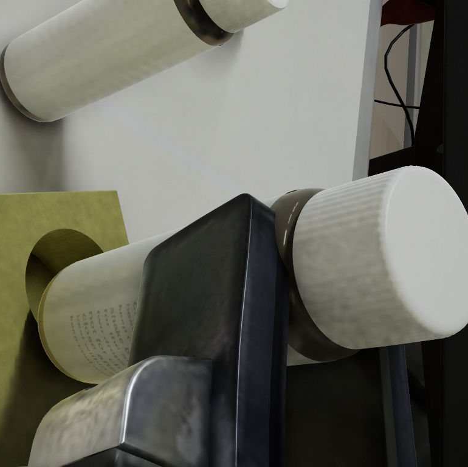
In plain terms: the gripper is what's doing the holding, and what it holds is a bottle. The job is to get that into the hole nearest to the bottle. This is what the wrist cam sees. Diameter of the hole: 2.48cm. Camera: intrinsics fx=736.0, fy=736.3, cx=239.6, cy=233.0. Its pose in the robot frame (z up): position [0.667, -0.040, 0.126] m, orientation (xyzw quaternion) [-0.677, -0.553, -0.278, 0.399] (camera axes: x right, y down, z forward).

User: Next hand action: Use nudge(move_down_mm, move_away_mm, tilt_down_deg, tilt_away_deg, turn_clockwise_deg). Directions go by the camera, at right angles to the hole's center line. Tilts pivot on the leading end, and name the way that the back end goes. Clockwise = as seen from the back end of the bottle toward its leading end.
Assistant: nudge(-7.1, 2.9, 0, 13, 0)

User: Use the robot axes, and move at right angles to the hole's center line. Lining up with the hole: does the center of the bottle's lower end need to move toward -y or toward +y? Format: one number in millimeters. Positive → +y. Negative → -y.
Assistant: 3

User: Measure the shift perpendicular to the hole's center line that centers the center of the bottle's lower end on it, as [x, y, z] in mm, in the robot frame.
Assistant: [-7.2, 2.7, 0.0]

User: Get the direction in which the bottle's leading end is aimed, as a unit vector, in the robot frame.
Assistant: [-0.01, 0.23, -0.97]

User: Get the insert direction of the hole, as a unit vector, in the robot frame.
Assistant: [0.00, 0.00, -1.00]

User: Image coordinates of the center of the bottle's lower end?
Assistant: (89, 322)

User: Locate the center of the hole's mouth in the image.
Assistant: (74, 288)

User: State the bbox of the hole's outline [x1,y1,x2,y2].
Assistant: [25, 228, 118, 350]

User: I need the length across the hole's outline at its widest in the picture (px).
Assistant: 124

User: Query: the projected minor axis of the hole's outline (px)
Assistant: 90

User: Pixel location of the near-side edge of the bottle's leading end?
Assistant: (36, 336)

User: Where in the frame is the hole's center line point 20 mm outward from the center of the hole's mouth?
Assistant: (149, 268)

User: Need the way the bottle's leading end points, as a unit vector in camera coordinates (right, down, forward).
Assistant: [-0.68, 0.20, 0.71]

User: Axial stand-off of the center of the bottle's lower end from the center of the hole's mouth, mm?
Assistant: 5 mm

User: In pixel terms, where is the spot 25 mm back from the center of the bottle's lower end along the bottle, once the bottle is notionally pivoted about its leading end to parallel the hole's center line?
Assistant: (190, 298)

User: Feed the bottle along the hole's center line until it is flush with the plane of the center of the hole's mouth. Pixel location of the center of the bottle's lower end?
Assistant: (72, 326)

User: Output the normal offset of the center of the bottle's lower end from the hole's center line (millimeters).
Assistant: 8
